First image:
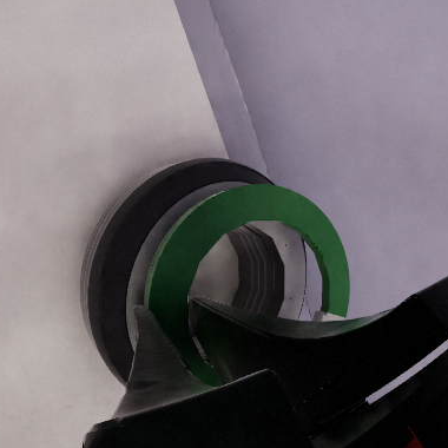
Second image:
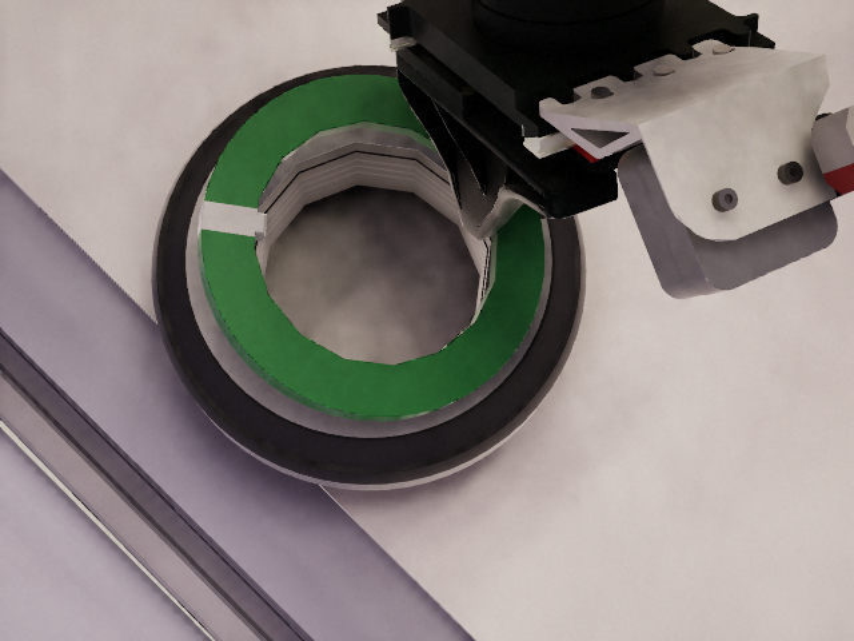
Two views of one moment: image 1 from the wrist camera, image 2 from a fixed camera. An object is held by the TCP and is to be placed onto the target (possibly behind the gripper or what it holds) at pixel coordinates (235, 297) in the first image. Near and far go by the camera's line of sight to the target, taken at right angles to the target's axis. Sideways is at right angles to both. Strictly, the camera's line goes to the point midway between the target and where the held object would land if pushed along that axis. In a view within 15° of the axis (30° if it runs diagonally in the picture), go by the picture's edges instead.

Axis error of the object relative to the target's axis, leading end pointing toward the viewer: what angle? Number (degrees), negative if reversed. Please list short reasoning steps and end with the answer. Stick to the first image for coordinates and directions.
If it were straight, the object would be seen about 47° from end-on
It's seen about 33° from end-on
Its rear end leans 47 - 33 = 14° toward the viewer, so its leading end points away from the viewer
Answer: -14
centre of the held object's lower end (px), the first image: x=257, y=300
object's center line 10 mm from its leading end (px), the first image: x=267, y=303
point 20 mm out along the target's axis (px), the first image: x=259, y=306
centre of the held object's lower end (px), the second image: x=371, y=249
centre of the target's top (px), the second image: x=369, y=256
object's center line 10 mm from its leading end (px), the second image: x=378, y=242
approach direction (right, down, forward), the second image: [-0.03, 0.23, 0.97]
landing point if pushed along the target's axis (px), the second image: x=371, y=263
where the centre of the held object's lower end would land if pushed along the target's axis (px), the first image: x=236, y=293
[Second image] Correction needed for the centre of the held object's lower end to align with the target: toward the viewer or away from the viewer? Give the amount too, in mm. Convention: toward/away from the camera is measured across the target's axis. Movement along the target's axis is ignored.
2.8 mm away
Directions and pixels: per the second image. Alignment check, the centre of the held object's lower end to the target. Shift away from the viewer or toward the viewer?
away
